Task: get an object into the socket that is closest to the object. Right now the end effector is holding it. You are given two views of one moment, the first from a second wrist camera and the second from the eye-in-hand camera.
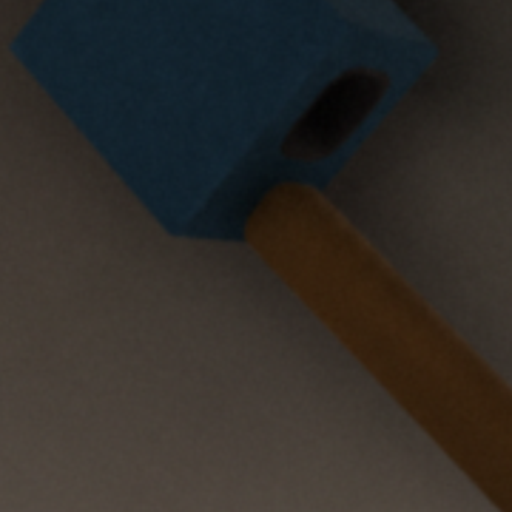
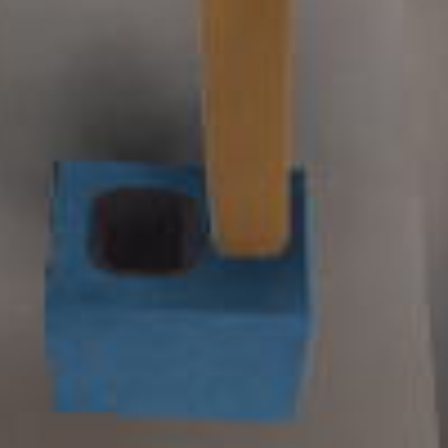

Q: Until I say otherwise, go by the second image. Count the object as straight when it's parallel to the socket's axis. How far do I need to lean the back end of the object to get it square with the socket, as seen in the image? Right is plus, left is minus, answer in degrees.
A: 3.4°
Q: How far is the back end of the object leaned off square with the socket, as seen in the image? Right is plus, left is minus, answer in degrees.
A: -3.4°
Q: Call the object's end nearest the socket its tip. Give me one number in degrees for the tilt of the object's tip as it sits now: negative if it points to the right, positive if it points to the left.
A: -3.4°
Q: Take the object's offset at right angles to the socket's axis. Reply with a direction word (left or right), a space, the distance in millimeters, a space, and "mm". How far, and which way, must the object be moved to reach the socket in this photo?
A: left 10 mm
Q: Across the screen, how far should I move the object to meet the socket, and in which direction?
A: 10 mm to the left
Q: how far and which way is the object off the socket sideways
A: 10 mm right
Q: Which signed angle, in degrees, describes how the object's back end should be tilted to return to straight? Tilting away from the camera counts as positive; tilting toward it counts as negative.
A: +4.7°
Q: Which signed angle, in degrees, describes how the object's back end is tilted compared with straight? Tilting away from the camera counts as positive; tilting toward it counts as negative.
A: -4.7°
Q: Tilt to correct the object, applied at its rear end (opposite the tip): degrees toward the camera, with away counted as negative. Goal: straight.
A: -4.7°
